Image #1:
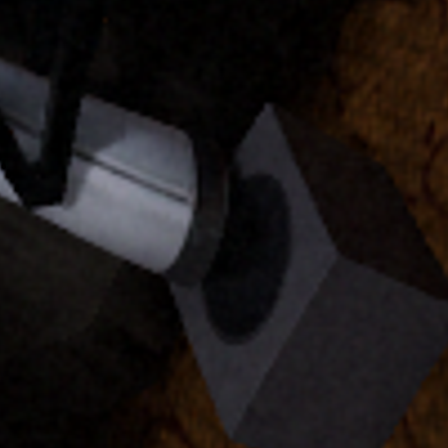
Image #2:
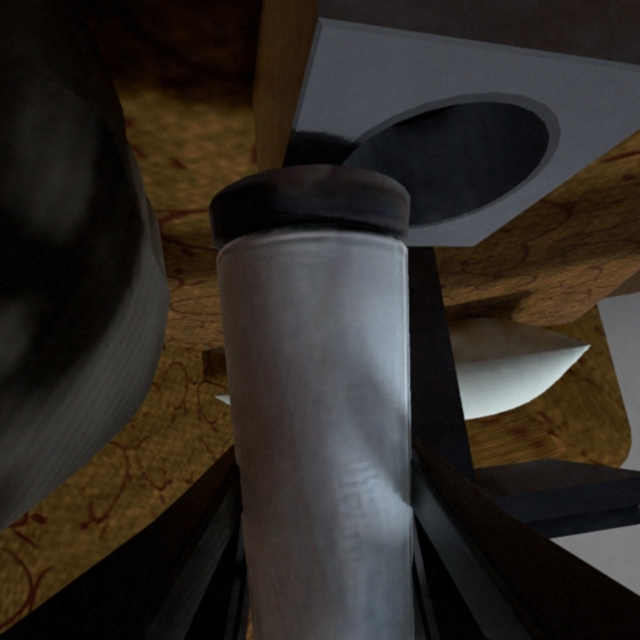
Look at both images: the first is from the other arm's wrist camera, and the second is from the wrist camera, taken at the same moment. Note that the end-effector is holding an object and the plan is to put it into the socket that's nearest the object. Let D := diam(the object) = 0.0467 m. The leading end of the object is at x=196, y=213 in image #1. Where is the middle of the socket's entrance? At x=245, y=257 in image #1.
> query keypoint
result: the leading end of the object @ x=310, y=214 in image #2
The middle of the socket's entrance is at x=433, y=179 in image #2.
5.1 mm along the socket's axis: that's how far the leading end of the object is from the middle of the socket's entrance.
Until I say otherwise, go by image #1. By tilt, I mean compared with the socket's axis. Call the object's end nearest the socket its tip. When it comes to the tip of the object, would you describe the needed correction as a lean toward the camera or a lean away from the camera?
Away
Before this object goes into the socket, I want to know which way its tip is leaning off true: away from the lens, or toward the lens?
Toward the lens
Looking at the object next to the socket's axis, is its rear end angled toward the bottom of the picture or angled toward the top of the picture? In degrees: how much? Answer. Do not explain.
4° down
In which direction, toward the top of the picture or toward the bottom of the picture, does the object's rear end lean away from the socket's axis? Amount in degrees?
4° down
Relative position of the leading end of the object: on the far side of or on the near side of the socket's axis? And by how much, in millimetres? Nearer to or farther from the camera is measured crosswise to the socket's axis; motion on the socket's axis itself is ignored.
29.6 mm to the far side
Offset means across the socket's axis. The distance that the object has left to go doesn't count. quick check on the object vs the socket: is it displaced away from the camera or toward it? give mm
away from the camera, 29.6 mm
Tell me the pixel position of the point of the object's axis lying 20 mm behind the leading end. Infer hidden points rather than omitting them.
x=144, y=191
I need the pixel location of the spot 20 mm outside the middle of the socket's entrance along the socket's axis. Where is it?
x=194, y=232
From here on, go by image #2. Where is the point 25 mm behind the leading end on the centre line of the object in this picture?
x=316, y=318
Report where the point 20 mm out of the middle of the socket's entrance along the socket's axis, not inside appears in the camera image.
x=448, y=257
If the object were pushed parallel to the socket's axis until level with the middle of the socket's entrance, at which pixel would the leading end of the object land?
x=308, y=195
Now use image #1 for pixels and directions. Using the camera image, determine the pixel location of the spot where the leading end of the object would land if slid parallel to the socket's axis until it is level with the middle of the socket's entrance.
x=208, y=219
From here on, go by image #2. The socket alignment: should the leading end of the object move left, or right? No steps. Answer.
Right
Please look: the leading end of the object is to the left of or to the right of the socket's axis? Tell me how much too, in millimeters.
30.0 mm left
